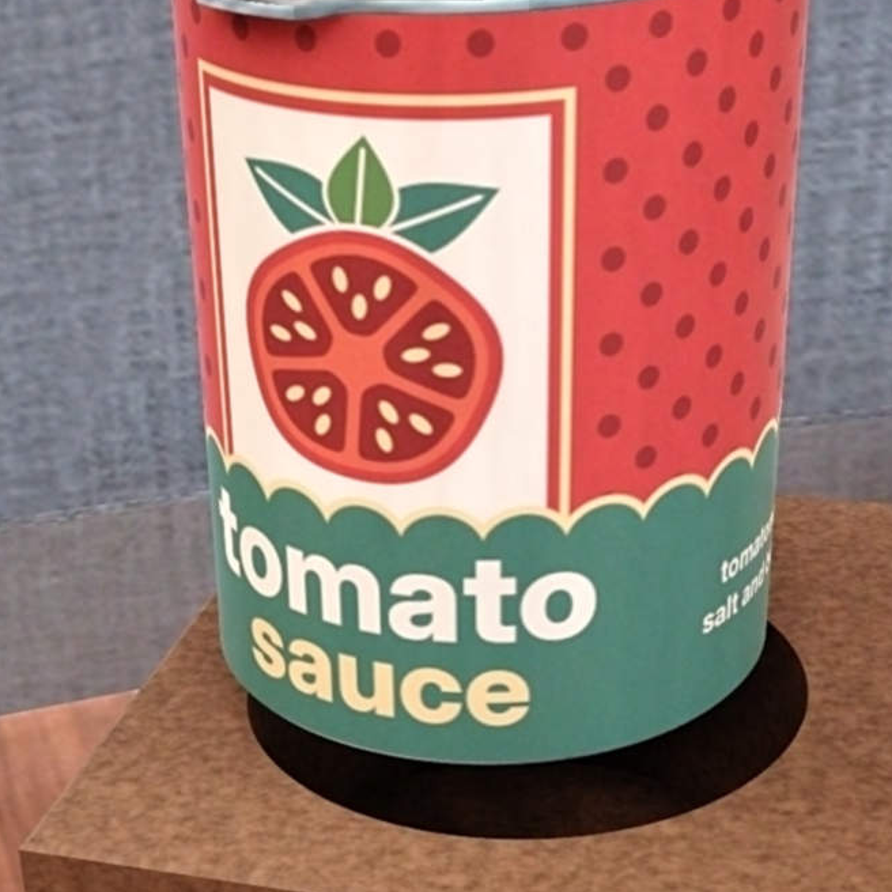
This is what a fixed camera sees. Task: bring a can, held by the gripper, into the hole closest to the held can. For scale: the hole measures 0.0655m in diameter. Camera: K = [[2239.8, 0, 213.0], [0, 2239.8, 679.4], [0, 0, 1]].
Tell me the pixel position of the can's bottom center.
[488, 623]

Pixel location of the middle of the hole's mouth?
[521, 682]

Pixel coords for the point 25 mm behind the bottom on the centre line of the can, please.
[487, 431]

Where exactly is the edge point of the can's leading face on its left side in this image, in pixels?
[220, 625]

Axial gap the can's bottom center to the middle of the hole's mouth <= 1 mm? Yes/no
No

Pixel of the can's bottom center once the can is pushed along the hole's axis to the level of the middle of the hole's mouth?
[489, 656]

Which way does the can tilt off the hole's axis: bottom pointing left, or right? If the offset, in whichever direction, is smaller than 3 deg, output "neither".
neither

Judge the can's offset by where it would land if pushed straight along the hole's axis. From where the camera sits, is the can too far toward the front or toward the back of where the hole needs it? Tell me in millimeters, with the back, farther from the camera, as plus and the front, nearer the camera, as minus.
+6.1 mm

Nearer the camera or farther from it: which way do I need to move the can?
Nearer the camera.

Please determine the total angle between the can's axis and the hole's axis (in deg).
0.9
